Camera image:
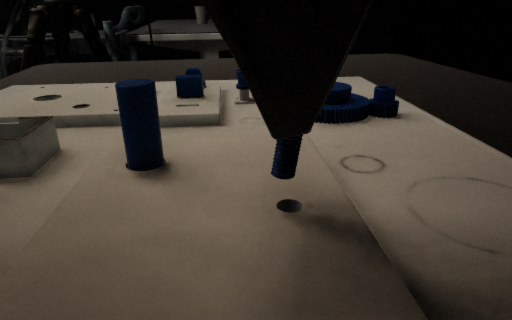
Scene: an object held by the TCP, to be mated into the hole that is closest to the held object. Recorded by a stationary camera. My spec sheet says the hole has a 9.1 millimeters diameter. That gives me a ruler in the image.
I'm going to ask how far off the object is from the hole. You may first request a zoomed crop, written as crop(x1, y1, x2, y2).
crop(200, 100, 330, 230)
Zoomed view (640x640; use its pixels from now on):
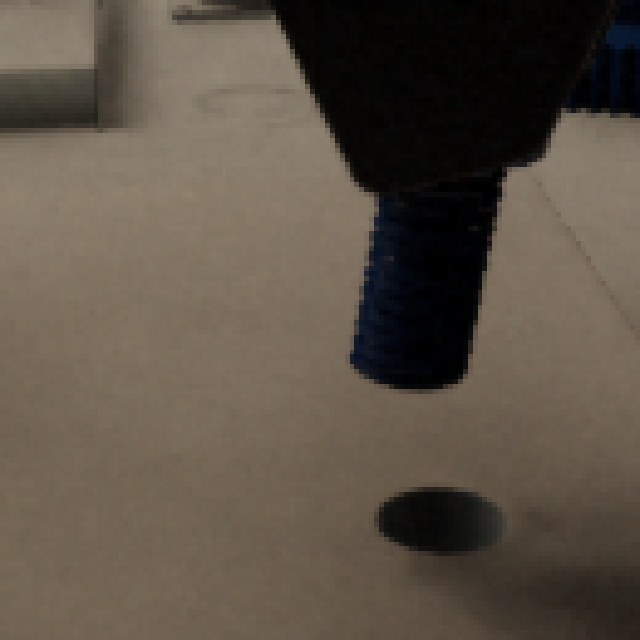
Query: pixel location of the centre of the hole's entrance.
(442, 519)
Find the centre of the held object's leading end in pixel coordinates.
(408, 364)
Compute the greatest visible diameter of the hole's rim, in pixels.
129
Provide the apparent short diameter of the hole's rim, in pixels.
64
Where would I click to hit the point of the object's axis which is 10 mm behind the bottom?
(432, 233)
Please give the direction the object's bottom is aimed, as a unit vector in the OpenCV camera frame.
[-0.13, 0.89, 0.44]
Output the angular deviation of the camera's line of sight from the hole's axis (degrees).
60.0
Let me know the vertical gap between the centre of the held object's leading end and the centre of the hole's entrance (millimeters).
13
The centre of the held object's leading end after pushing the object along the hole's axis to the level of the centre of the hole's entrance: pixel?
(404, 522)
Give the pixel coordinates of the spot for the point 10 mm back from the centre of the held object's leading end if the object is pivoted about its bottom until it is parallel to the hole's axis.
(411, 229)
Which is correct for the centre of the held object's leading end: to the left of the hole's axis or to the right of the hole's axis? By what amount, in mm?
3 mm left
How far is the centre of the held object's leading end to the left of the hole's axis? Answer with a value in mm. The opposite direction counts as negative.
3
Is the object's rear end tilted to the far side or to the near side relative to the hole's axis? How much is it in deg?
2.4° to the near side
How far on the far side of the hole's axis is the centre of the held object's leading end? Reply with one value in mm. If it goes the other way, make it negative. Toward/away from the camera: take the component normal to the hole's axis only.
-1
